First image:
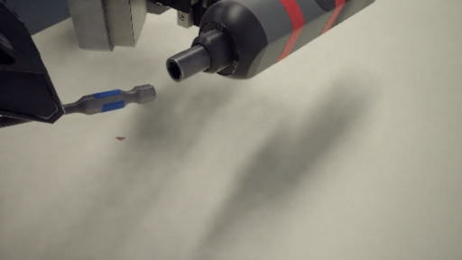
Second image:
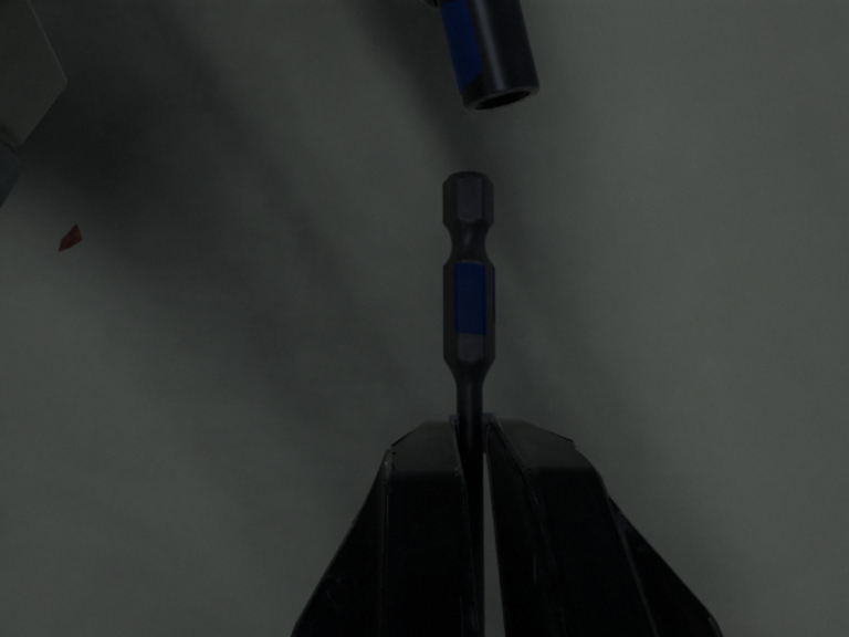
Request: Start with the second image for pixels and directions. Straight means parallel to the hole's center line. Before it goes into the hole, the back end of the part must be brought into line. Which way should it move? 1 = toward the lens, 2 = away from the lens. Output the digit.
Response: 2
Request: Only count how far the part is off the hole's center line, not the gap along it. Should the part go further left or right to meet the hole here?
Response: right
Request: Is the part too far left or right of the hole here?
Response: left
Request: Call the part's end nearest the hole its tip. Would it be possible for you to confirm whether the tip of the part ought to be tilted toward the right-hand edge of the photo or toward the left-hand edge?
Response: It ought to be tilted toward the left-hand edge.
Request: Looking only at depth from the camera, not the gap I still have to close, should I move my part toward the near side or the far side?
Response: Toward the near side.
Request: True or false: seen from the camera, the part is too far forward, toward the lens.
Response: False
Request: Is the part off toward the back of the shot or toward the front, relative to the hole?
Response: Toward the back
